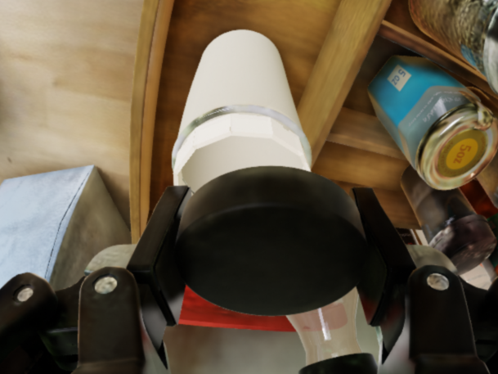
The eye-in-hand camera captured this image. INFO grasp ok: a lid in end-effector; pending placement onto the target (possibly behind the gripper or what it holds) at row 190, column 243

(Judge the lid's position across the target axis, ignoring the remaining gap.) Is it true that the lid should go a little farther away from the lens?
No
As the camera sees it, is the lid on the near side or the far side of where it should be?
the far side
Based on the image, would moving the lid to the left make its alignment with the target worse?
No
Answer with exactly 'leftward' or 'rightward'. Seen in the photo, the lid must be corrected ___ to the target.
leftward
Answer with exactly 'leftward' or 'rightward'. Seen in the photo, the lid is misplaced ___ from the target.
rightward
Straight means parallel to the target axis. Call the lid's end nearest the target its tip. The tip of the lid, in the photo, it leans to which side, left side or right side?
right
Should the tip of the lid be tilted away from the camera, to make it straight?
No
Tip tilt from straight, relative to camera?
3° away from the camera.
